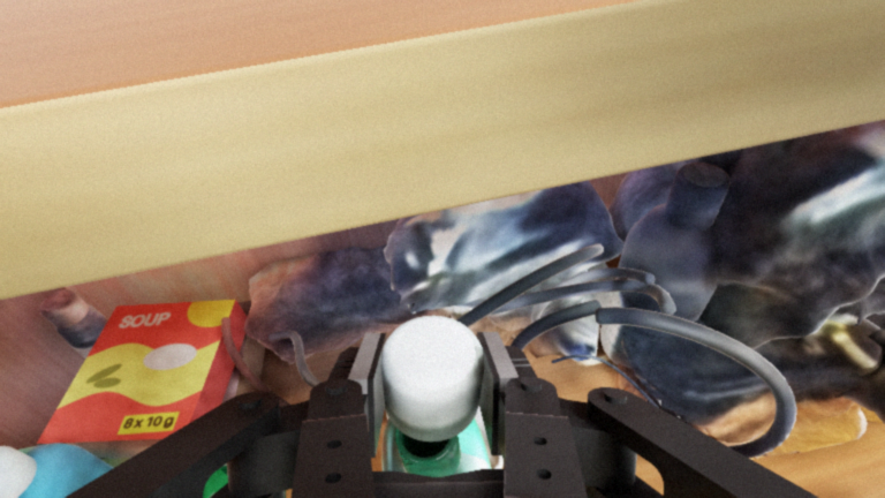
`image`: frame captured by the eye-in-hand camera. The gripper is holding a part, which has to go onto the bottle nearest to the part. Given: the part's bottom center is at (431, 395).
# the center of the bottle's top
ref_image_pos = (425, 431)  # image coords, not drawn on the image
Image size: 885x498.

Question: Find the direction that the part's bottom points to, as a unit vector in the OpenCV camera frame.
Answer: [-0.03, 0.75, 0.66]
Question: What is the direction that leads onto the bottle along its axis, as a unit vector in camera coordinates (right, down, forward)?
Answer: [0.08, 0.70, 0.71]
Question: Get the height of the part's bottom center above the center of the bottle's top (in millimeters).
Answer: 22.9
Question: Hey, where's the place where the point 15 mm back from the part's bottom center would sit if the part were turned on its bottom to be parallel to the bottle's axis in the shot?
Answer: (427, 372)
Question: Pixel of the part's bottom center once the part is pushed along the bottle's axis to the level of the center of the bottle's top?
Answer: (438, 426)
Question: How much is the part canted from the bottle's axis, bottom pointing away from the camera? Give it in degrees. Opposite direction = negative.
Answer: -2
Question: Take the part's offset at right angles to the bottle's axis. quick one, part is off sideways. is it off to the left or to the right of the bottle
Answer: to the right
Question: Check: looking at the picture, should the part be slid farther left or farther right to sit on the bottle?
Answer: Farther left
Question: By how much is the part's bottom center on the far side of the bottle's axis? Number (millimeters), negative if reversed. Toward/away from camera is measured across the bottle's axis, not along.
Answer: 0.9
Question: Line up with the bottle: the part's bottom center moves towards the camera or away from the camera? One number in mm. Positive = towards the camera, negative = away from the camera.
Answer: 0.9
